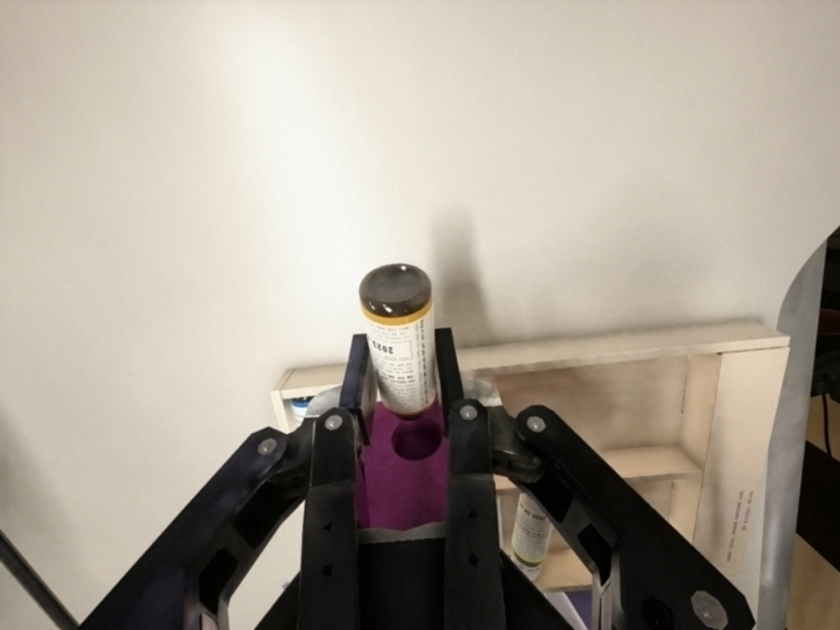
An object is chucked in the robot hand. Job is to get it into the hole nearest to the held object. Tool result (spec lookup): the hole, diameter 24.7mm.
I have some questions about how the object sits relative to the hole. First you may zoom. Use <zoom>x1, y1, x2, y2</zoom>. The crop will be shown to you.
<zoom>220, 170, 580, 530</zoom>
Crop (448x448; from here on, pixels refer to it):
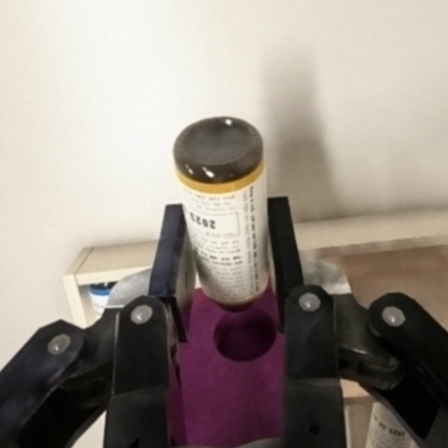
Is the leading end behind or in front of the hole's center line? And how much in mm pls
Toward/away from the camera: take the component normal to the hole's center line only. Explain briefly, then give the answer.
Leading end at (236, 292), hole at (244, 332)
Gap along the axis ≈ 23.2 mm
Pushed straight in, it lands at (244, 333)
Its miss has a component of 0.3 px toward the viewer
Scale that way ≈ 2.16 px/mm
Offset = 0.3 / 2.16 = 0.1 mm
=> in front, 0.1 mm
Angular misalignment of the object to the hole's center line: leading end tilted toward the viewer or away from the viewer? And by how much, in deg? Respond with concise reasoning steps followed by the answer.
Leading end at (236, 292)
50 mm back along its center line: (224, 195)
If it were straight, that would be at (212, 177)
The difference has a component of 18.0 px toward the viewer
At about 1.96 px/mm, that's 18.0 / 1.96 = 9.2 mm
Its rear end leans asin(9.2 / 50) = 11° that way, so its leading end points away from the viewer
=> away, 11°
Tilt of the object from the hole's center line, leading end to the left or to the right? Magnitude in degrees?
left, 2°
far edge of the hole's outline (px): (239, 308)
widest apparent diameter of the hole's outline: 64 px
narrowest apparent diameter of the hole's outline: 53 px
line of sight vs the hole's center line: 38°
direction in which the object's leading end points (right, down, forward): [0.05, 0.71, 0.70]
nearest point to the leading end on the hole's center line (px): (236, 291)
